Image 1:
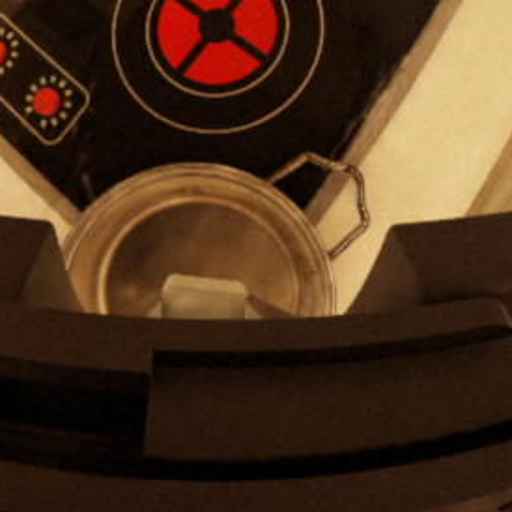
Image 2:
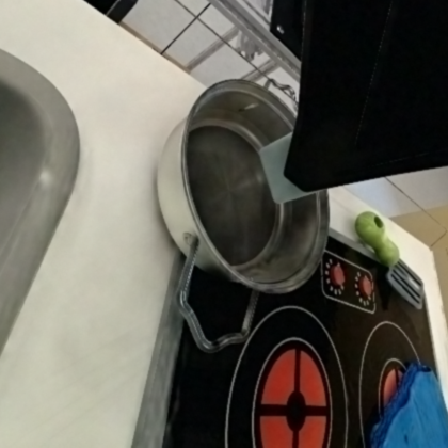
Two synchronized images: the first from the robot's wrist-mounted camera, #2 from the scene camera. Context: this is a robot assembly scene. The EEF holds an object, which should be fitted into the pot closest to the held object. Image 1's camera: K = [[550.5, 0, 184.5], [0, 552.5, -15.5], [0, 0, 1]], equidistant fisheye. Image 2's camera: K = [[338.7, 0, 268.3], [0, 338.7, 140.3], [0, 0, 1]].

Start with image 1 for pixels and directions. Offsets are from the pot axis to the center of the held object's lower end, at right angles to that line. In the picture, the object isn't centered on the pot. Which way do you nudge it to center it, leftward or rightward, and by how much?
Leftward, 7 mm
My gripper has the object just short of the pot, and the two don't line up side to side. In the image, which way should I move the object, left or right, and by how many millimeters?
Left, 7 mm
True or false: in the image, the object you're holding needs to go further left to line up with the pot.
True
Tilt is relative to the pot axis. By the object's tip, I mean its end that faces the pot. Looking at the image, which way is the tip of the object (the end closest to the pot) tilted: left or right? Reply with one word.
left
